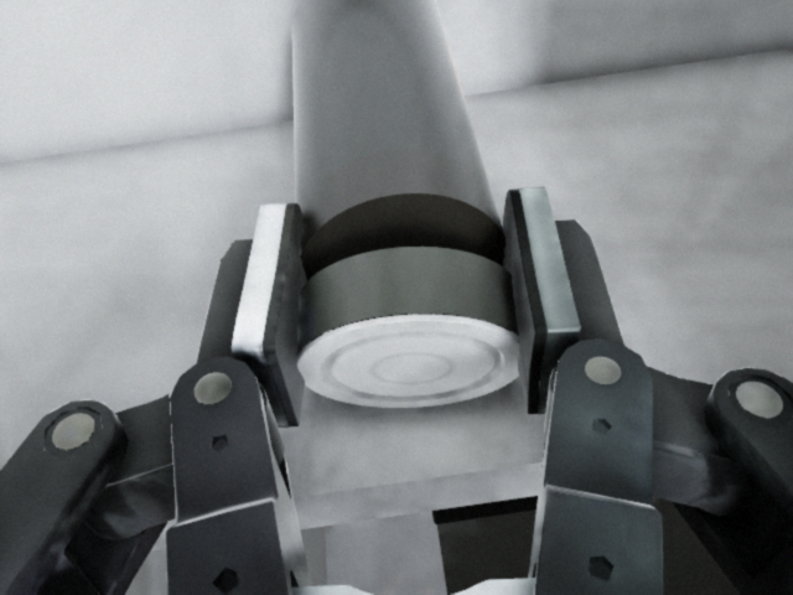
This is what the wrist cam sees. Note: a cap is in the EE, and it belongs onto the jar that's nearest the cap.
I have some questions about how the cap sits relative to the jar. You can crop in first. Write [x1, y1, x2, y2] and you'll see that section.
[180, 90, 570, 480]
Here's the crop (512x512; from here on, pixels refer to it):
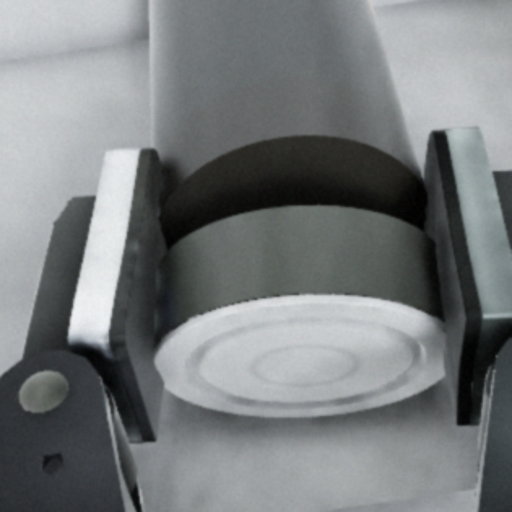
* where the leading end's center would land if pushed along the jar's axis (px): [294, 244]
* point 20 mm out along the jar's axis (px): [311, 355]
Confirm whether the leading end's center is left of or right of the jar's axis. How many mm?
0.1 mm right
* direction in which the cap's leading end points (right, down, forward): [-0.04, -0.88, 0.46]
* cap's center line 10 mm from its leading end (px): [304, 348]
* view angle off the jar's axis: 49 degrees
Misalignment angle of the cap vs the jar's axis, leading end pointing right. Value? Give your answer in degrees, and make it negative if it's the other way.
5
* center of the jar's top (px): [293, 241]
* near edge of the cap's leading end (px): [285, 206]
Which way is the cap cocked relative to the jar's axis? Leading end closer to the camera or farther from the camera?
closer
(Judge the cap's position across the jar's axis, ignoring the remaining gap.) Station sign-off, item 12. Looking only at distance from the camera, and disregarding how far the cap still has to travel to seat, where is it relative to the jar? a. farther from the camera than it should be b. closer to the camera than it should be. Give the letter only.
a
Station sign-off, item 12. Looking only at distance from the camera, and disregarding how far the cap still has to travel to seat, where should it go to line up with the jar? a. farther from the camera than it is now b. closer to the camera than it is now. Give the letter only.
b
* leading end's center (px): [300, 282]
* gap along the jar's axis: 7.2 mm
